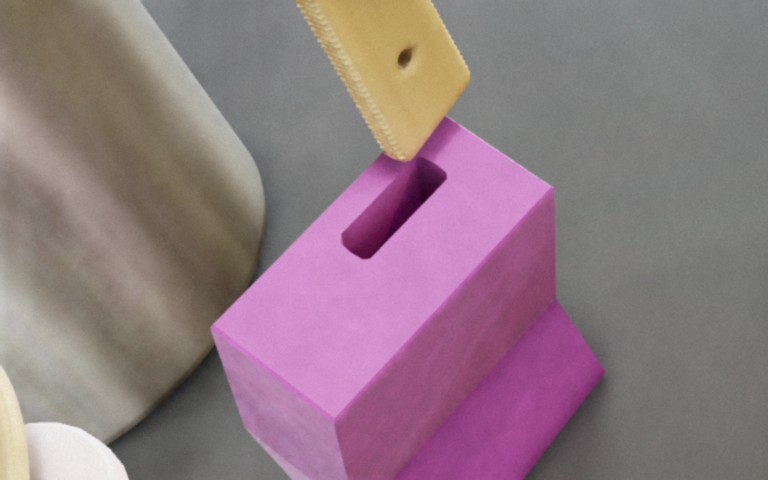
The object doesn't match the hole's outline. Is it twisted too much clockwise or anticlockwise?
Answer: anticlockwise
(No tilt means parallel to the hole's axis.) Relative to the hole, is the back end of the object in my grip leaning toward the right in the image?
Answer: No
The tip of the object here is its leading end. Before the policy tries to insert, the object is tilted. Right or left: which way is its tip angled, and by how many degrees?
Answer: Right, 15 degrees
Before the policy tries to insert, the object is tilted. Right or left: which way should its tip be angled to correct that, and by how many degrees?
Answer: Left, 15 degrees
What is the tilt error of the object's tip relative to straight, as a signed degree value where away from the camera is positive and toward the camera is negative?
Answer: -6°
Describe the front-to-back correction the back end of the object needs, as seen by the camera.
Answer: Leaning toward the camera
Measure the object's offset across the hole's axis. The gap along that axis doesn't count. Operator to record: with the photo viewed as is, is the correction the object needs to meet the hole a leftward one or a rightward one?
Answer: Leftward
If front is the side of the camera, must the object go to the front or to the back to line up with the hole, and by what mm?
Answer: To the front, 15 mm.
